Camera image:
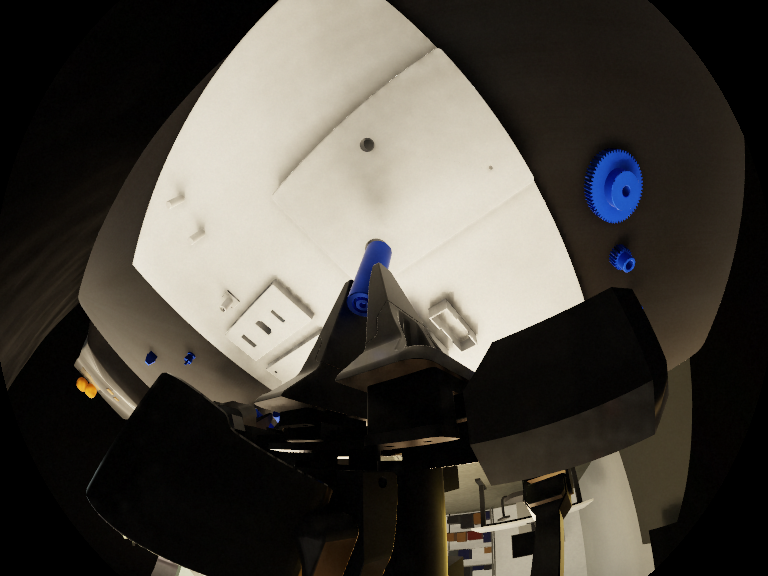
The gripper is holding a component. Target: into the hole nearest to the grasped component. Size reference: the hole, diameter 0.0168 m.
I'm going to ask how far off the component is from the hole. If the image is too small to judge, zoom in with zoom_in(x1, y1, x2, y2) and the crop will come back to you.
zoom_in(320, 210, 450, 340)
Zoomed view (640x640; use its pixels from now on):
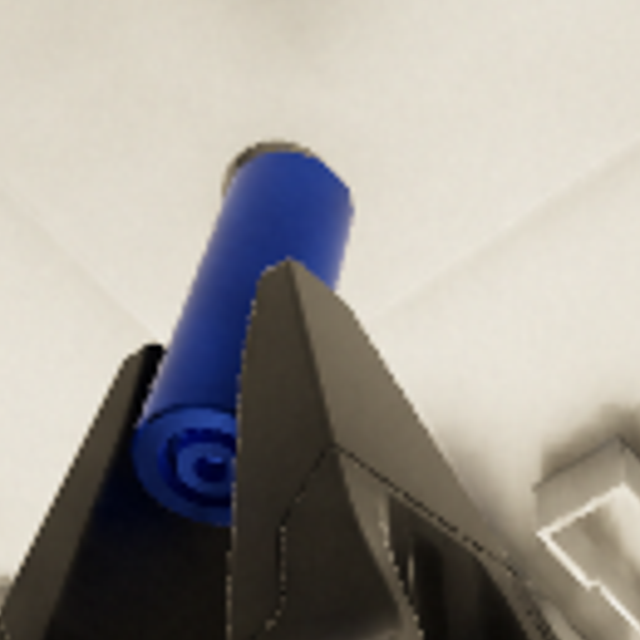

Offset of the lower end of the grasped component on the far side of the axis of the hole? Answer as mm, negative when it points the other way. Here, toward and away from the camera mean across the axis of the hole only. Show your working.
Leading end at (290, 205), hole at (279, 194)
Gap along the axis ≈ 22.8 mm
Pushed straight in, it lands at (308, 135)
Its miss has a component of 64.5 px toward the camera
Scale that way ≈ 6.35 px/mm
Offset = 64.5 / 6.35 = 10.2 mm
Answer: -10.2

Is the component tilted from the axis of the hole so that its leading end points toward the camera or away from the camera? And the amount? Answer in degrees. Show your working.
If it were straight, the component would be seen about 27° from end-on
It's seen about 33° from end-on
Its rear end leans 33 - 27 = 6° away from the camera, so its leading end points toward the camera
Answer: 6 degrees toward
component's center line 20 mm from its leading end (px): (262, 298)
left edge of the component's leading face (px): (228, 188)
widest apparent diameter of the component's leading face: 129 px
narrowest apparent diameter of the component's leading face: 107 px
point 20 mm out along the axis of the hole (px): (260, 259)
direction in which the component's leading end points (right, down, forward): [0.14, -0.63, 0.76]
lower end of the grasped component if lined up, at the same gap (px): (258, 270)
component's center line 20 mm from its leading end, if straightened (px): (270, 283)
